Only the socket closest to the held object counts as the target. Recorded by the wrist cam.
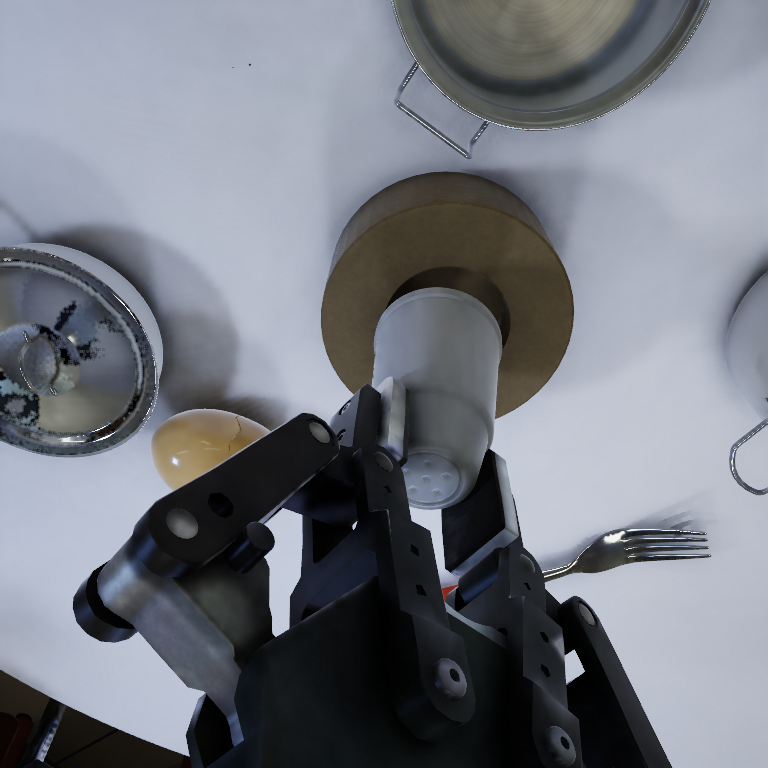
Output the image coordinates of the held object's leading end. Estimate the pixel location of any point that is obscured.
(437, 341)
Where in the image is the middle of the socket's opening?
(446, 326)
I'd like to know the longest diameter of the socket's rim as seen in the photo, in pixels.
128
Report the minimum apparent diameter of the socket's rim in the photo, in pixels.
113
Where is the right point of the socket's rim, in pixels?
(510, 319)
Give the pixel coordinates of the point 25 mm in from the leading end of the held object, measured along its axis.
(434, 382)
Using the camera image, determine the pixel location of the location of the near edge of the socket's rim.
(440, 266)
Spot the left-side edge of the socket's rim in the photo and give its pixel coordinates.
(383, 333)
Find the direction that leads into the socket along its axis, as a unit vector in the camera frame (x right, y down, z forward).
[0.02, -0.51, 0.86]
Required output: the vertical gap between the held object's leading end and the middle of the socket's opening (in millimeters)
19.8
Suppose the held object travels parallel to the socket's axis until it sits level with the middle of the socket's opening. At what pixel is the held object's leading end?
(435, 317)
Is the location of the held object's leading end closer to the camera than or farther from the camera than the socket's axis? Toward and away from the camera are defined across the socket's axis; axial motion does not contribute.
closer
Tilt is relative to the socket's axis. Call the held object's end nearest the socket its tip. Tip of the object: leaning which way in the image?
Right
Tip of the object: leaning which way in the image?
Right
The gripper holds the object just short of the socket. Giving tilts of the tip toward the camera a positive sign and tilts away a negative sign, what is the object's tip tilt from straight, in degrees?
+4°
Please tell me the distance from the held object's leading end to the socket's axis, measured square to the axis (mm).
5.6
